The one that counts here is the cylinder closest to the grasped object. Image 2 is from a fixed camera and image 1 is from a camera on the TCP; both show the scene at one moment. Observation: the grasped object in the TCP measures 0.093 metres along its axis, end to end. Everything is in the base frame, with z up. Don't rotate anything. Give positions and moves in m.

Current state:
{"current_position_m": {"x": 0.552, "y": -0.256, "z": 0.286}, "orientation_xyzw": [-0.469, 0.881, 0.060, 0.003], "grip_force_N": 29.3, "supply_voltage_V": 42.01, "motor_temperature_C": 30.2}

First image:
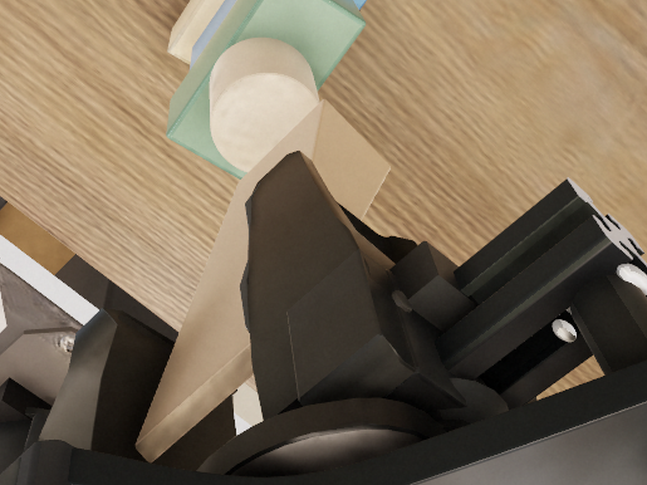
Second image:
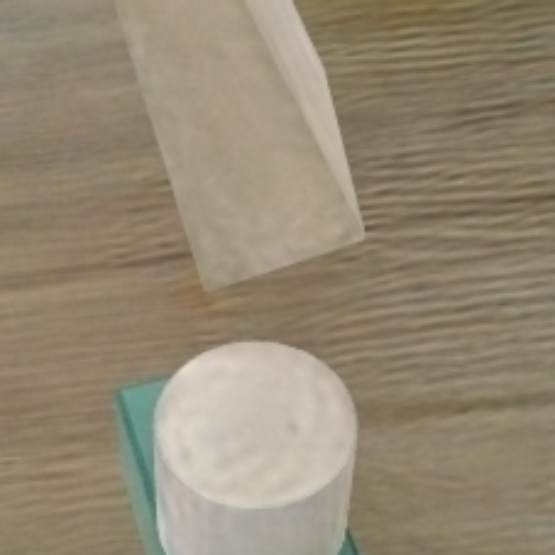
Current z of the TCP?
0.286
